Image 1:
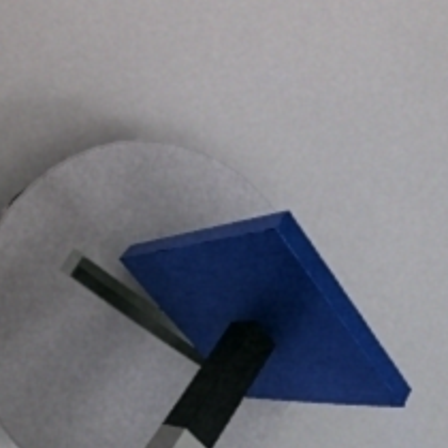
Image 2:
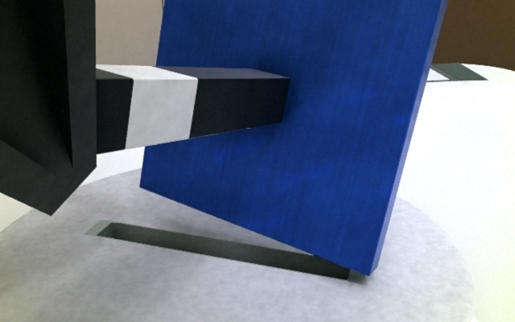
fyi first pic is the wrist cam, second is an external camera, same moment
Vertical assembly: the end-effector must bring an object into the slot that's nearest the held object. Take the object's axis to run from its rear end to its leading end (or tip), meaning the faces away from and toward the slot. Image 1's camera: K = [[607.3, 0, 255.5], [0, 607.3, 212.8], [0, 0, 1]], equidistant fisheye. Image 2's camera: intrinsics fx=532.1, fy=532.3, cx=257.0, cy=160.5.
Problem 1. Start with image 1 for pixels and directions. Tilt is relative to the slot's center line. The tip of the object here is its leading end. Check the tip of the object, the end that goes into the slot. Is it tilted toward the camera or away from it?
Toward the camera

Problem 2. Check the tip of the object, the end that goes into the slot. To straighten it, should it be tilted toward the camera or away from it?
Away from it

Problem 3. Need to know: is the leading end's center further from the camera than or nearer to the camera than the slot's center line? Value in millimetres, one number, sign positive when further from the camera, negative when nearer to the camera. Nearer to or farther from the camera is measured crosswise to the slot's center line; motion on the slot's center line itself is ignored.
8.9

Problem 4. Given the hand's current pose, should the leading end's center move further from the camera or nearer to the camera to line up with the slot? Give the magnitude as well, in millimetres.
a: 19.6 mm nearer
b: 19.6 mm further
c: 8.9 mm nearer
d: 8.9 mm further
c

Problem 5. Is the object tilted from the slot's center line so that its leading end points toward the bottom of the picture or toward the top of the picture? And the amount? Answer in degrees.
Down, 7°

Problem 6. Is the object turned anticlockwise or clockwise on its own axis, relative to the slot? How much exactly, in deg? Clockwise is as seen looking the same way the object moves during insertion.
Clockwise, 11°
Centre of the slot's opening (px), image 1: [158, 324]
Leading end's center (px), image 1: [188, 326]
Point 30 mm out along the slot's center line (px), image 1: [192, 330]
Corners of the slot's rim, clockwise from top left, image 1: [83, 254], [238, 365], [227, 384], [69, 275]
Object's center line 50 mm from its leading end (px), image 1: [286, 323]
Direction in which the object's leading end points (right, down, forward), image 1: [-0.69, 0.16, 0.70]
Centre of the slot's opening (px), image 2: [218, 248]
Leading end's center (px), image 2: [248, 224]
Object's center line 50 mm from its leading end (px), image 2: [281, 51]
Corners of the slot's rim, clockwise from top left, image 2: [96, 235], [112, 221], [352, 262], [347, 280]
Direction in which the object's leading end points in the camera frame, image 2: [-0.18, 0.95, 0.25]
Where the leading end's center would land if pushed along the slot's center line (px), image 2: [248, 244]
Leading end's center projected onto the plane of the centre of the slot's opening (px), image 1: [180, 325]

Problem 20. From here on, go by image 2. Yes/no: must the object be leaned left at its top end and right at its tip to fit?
yes

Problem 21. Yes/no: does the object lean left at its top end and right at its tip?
no
